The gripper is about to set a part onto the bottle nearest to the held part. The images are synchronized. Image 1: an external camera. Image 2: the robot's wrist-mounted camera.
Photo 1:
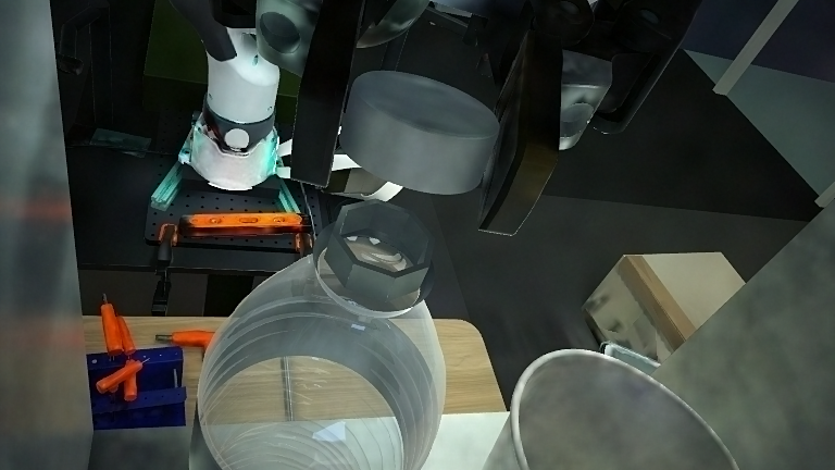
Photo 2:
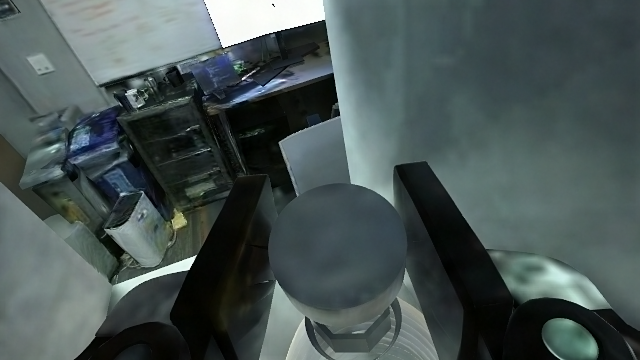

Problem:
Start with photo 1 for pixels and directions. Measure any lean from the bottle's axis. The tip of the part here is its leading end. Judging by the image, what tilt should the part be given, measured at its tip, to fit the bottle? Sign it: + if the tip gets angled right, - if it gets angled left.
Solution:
-3°
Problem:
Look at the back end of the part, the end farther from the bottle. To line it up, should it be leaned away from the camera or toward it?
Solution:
Toward it
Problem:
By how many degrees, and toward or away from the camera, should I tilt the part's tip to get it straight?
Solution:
11 degrees, away from the camera.
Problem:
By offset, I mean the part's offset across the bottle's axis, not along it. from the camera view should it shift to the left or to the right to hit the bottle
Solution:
to the right
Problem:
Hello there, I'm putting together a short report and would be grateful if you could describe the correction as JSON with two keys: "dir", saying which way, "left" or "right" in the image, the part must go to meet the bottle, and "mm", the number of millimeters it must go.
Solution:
{"dir": "right", "mm": 1.0}
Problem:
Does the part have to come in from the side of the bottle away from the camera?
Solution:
Yes
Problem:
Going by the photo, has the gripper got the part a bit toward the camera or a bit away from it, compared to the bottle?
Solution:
A bit away from the camera, 1.8 mm.
